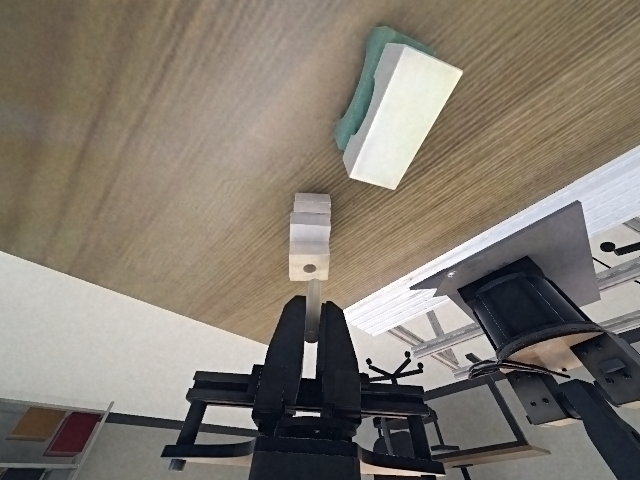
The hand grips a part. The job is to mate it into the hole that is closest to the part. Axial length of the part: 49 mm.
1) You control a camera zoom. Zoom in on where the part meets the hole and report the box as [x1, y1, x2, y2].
[270, 240, 370, 340]
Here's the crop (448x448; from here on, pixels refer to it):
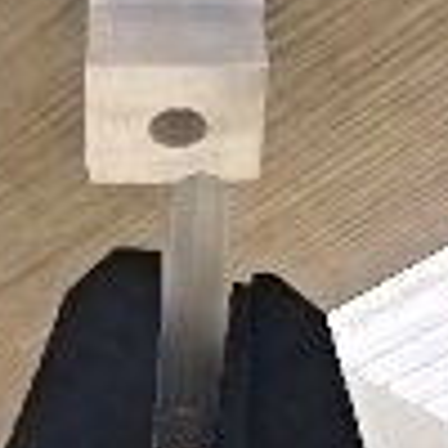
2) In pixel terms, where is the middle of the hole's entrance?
(178, 129)
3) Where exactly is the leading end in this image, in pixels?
(202, 194)
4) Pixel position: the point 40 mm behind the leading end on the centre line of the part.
(189, 381)
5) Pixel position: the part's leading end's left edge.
(174, 195)
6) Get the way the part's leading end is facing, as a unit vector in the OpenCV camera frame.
[0.02, -0.41, 0.91]
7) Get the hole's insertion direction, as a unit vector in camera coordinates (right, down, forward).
[-0.06, -0.66, 0.75]
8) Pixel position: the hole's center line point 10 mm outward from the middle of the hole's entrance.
(180, 175)
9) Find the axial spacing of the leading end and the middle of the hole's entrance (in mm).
13.3 mm
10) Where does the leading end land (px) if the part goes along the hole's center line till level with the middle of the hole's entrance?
(198, 131)
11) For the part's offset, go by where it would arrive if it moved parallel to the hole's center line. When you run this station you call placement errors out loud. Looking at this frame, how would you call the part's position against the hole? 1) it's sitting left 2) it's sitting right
2
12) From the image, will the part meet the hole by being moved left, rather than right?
Yes
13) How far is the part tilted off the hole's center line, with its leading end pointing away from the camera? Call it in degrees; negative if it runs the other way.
17
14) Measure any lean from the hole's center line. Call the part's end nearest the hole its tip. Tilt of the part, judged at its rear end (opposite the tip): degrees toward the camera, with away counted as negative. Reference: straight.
17°
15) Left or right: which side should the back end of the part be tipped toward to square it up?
Right
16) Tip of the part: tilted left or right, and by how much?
Right by 4°
